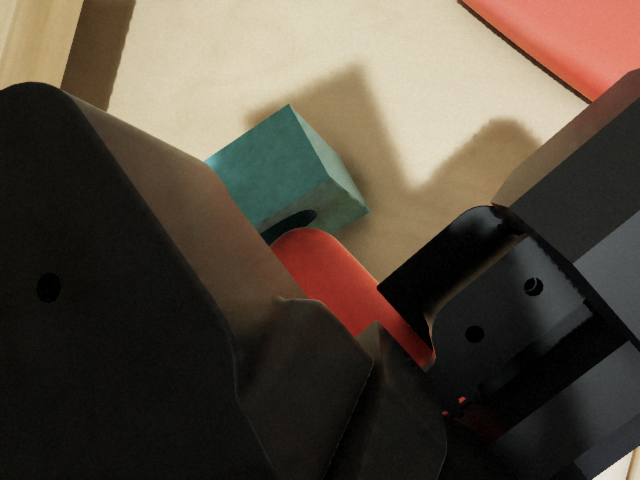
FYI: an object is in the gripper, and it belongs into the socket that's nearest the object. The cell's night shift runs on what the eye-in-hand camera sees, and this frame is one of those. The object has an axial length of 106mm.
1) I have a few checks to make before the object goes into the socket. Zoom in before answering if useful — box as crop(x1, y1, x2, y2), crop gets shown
crop(170, 190, 340, 360)
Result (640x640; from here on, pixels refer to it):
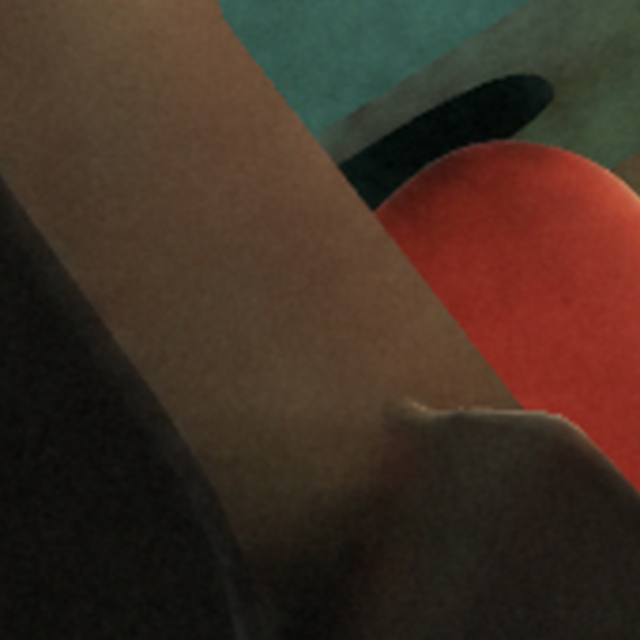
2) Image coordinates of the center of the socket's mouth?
[394, 172]
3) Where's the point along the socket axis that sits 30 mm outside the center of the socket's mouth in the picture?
[529, 438]
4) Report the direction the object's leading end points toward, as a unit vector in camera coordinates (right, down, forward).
[-0.58, -0.73, 0.35]
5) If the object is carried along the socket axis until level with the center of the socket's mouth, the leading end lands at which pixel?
[405, 173]
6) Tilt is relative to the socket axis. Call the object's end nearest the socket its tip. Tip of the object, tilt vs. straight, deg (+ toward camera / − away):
-7°
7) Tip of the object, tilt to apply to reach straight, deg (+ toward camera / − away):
7°
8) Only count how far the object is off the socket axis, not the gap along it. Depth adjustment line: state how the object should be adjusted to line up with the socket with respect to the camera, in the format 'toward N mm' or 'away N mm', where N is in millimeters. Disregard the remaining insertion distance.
toward 2.0 mm
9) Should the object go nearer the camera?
Yes
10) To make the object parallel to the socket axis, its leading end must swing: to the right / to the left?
right
